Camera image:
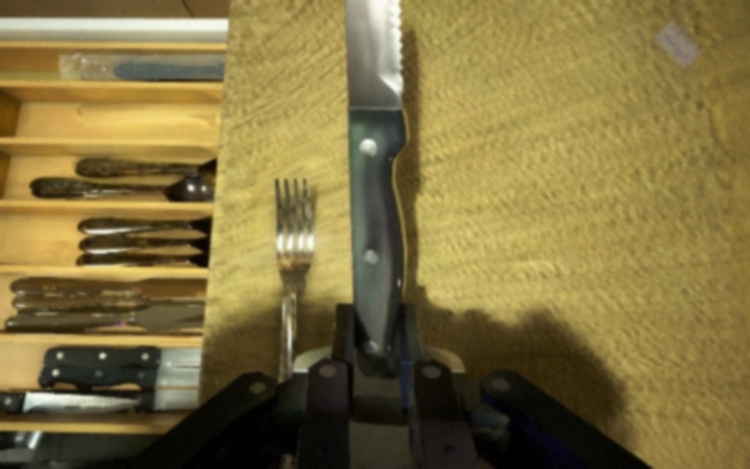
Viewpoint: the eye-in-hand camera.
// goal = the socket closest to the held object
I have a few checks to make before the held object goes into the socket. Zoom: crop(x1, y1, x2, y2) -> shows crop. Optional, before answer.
crop(260, 169, 560, 469)
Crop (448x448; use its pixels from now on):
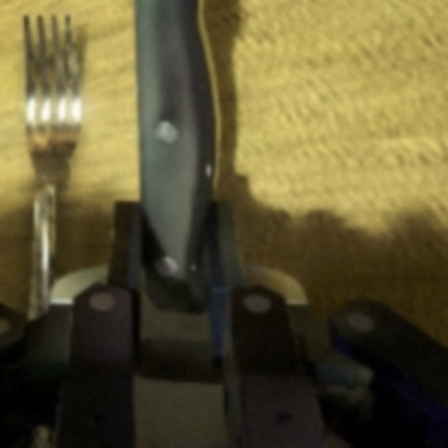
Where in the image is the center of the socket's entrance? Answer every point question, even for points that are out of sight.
(183, 359)
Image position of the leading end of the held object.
(183, 304)
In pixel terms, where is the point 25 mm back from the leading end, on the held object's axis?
(183, 228)
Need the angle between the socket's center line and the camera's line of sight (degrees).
45.4
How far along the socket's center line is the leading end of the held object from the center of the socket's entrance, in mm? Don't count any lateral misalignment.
14 mm
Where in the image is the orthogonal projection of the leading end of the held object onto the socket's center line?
(181, 321)
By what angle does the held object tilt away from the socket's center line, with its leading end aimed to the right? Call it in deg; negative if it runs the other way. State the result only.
-1.0
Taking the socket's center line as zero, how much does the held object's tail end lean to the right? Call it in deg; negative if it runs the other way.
1.0
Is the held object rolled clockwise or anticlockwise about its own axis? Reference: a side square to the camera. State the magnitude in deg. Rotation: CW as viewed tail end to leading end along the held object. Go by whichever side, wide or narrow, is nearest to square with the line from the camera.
9.3 deg clockwise
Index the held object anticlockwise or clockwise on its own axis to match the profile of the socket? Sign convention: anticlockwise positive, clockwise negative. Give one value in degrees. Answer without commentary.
2.1
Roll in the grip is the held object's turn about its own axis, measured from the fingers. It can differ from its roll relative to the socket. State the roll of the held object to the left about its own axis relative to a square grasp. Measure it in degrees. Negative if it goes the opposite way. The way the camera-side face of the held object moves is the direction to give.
11.3
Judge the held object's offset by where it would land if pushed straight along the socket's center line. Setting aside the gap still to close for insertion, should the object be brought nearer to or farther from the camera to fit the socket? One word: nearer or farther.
nearer
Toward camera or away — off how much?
7 mm away from the camera.
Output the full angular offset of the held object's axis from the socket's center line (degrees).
1.2
